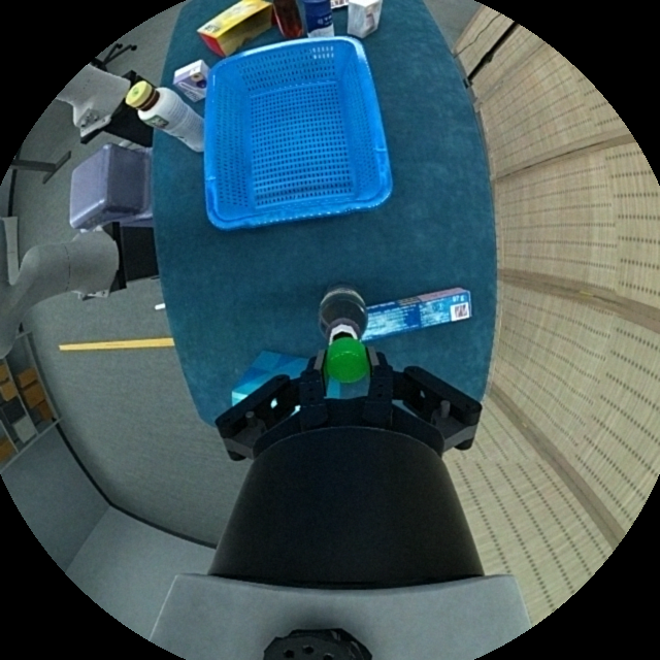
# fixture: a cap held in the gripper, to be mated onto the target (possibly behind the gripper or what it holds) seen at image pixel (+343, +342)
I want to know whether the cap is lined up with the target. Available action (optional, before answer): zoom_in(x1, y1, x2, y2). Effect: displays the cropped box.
zoom_in(290, 290, 400, 400)
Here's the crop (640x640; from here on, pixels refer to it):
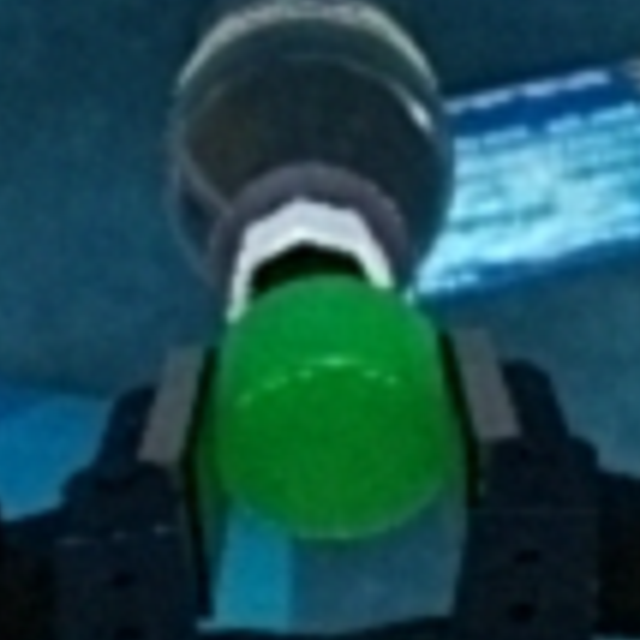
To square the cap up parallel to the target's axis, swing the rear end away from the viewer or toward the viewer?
toward
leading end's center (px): (329, 367)
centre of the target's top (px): (310, 306)
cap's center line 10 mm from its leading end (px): (332, 414)
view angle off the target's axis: 20°
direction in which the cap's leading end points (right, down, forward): [0.02, -0.53, 0.84]
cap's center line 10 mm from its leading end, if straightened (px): (331, 397)
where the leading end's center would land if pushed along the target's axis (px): (326, 306)
